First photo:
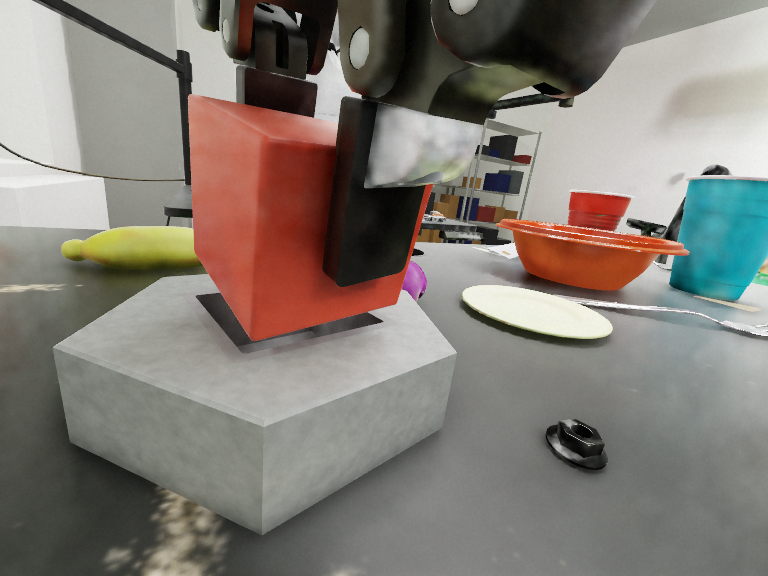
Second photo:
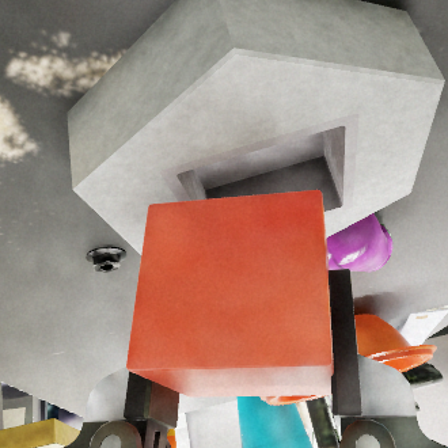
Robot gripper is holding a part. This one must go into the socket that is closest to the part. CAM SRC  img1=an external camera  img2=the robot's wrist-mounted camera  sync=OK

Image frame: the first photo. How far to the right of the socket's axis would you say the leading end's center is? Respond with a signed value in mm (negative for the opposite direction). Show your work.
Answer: Leading end at (296, 279), socket at (288, 308)
Gap along the axis ≈ 13.8 mm
Pushed straight in, it lands at (294, 320)
Its miss has a component of 6.7 px to the right
Scale that way ≈ 3.07 px/mm
Offset = 6.7 / 3.07 = 2.2 mm
Final answer: 2.2

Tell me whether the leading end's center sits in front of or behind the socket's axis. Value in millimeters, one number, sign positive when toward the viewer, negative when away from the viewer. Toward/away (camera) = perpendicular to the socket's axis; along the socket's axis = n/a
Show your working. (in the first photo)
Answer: The first photo: leading end at (296, 279), socket at (288, 308)
The second photo: leading end at (248, 235), socket at (271, 192)
Let g be the gap along the axis, d the offset away from the first photo's camera, and s the offset to the right in the first photo
s ≈ 2.2 mm
In the first photo it looks 9.1 mm out along the axis: 0.93 g + 0.36 d = 9.1
In the second photo it looks -10.2 mm across the axis (right is positive): 0.88 d - 0.47 s = -10.2
Solving: g = 13.8 mm, d = -10.4 mm
Final answer: 10.4

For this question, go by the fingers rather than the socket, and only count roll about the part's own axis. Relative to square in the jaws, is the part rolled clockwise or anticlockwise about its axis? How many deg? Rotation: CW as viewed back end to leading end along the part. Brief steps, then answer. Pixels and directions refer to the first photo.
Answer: Across its leading end, its midline runs from (217, 291) to (355, 270)
Square in the fingers, that would run from (218, 291) to (355, 270)
So it's rolled about 0°
Final answer: 0°

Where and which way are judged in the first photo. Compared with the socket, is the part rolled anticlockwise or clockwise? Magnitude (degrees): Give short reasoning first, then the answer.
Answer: Across its leading end, its midline runs from (217, 291) to (355, 270)
Matched to the socket, that would run from (217, 290) to (356, 271)
So it's rolled about 1° anticlockwise
Final answer: 1° anticlockwise

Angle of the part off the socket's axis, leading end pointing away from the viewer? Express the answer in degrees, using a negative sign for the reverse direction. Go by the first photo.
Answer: 14
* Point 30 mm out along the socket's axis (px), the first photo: (291, 222)
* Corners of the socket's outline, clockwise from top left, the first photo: (194, 295), (314, 282), (385, 321), (243, 354)
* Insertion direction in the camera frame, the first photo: [-0.12, 0.95, 0.29]
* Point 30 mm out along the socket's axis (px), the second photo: (295, 277)
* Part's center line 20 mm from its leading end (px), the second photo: (247, 297)
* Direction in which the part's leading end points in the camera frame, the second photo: [0.01, -0.90, 0.44]
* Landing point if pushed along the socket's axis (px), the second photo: (239, 197)

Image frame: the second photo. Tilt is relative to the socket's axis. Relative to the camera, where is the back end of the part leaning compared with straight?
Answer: Toward the camera

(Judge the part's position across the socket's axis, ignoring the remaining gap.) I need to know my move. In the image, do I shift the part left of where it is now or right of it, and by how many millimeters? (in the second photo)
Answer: Right of it, 10.3 mm
